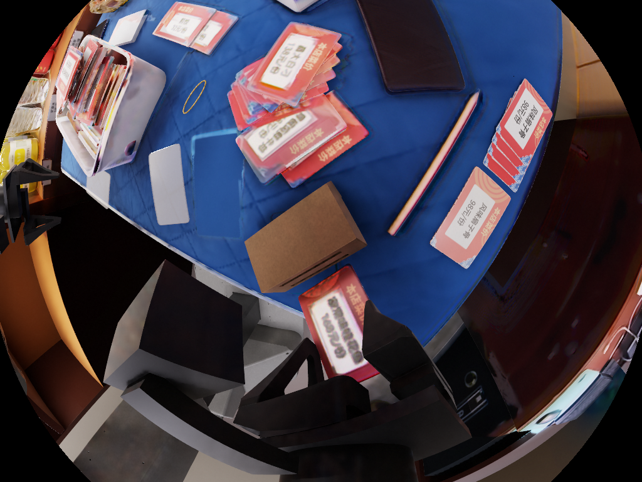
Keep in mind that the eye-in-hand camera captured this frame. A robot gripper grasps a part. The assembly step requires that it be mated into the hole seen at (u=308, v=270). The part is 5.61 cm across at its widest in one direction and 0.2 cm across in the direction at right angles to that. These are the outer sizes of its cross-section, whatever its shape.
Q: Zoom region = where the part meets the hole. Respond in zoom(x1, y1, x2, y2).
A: zoom(200, 260, 400, 460)
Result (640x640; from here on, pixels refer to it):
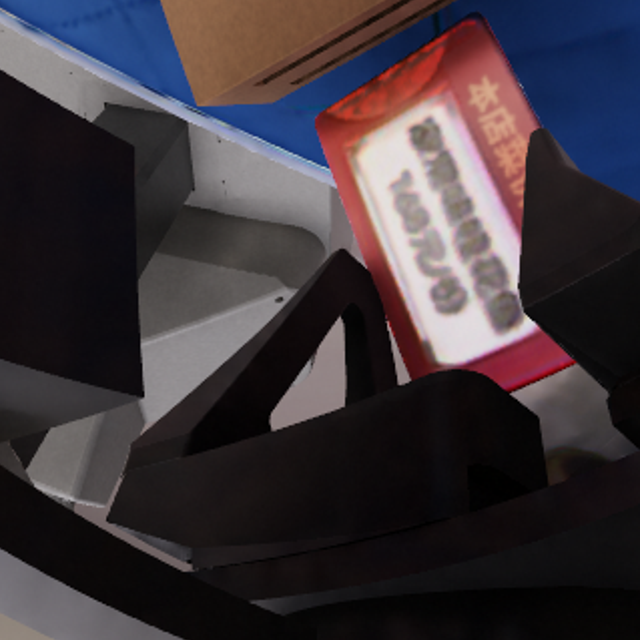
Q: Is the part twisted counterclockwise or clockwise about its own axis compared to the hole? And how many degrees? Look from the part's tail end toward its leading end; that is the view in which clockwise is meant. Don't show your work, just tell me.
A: 0°
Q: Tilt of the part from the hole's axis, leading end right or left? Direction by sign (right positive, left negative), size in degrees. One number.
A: 1
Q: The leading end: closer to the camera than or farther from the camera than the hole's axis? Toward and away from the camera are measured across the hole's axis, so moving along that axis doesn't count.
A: farther
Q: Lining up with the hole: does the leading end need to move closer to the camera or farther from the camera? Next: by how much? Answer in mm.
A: 19 mm closer
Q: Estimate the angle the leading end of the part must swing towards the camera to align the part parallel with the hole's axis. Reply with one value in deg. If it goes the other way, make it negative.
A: 16
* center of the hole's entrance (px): (348, 33)
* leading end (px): (392, 66)
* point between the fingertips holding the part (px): (448, 212)
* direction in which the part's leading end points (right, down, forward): [-0.35, -0.73, 0.59]
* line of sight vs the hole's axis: 76°
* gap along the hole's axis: 8 mm
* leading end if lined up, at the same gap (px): (361, 63)
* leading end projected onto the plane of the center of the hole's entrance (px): (380, 39)
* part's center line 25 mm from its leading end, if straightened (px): (432, 152)
